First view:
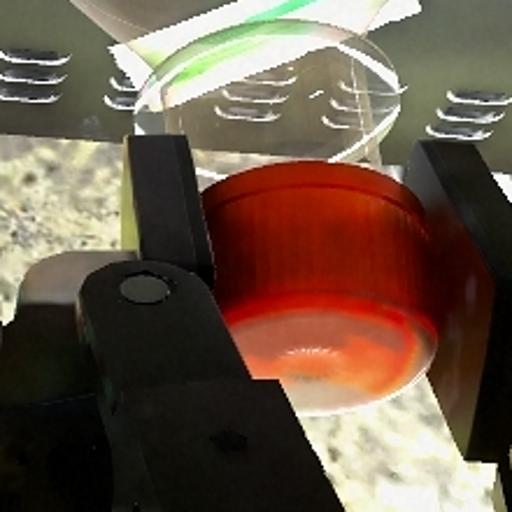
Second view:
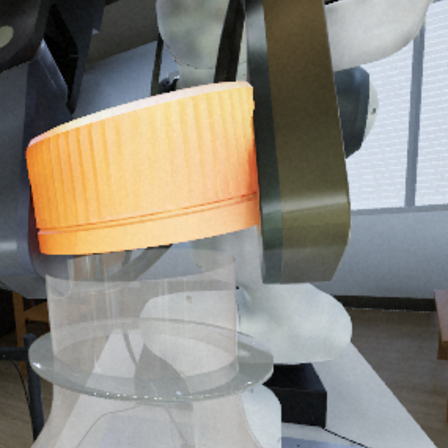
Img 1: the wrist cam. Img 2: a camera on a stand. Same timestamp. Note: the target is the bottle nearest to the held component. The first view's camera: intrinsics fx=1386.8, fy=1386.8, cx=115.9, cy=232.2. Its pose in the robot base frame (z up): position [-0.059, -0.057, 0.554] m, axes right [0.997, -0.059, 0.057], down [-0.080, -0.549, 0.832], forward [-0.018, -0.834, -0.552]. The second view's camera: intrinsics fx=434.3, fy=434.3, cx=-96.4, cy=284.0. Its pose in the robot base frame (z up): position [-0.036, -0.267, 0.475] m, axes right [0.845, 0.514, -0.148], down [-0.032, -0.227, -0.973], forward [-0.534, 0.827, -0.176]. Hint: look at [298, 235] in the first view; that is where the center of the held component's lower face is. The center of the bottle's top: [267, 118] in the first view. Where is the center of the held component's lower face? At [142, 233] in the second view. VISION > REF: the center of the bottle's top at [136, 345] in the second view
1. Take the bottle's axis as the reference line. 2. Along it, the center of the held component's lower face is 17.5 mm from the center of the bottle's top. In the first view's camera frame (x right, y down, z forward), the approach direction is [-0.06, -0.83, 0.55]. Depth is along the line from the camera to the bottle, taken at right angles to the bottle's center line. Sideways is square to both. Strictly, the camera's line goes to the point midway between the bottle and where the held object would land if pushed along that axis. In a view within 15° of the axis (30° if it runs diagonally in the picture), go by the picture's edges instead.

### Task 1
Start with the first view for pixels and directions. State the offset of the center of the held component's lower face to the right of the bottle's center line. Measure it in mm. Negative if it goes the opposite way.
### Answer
2

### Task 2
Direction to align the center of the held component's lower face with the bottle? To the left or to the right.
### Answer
Left

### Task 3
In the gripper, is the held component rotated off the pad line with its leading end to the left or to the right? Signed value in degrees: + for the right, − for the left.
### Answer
1

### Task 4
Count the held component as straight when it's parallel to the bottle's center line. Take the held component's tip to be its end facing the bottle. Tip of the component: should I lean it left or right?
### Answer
Left.

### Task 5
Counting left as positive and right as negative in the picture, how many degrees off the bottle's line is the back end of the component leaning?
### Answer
4°
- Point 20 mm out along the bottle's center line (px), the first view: [287, 254]
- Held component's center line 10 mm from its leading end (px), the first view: [304, 309]
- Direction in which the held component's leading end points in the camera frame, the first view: [0.01, -0.83, 0.55]
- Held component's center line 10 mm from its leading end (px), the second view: [133, 165]
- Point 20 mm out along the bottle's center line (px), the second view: [129, 217]
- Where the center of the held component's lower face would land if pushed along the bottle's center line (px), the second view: [148, 345]
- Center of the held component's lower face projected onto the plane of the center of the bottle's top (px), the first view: [280, 117]

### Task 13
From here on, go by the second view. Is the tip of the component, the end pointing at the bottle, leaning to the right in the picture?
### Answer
Yes

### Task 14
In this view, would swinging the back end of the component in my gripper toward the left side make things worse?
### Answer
Yes
